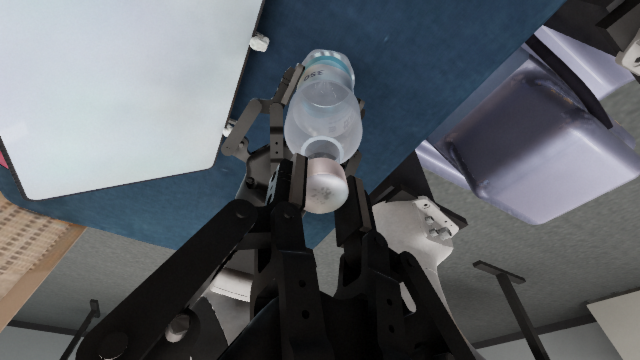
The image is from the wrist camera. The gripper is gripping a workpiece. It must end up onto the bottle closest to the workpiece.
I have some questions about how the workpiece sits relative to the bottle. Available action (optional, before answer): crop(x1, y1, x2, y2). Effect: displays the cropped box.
crop(260, 80, 400, 220)
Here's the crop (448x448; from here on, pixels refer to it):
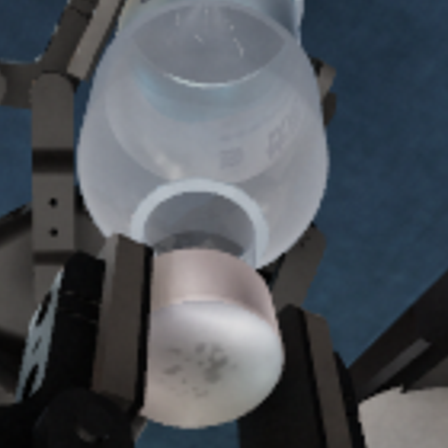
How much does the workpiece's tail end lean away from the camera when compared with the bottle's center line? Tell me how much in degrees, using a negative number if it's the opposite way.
-6
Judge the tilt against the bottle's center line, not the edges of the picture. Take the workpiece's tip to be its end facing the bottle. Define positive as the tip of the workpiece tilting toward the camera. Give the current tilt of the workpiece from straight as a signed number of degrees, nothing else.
-6
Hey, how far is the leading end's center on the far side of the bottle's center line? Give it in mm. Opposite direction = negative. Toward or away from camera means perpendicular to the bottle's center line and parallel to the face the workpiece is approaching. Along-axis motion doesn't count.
-8.9
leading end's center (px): (191, 315)
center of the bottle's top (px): (198, 237)
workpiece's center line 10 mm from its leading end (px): (195, 350)
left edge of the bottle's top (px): (129, 234)
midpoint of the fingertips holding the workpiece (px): (197, 333)
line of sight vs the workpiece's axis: 39°
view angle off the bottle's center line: 38°
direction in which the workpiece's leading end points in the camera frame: [-0.07, -0.63, 0.78]
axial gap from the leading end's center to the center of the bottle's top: 34.3 mm
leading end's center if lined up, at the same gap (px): (193, 348)
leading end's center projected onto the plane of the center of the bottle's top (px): (197, 205)
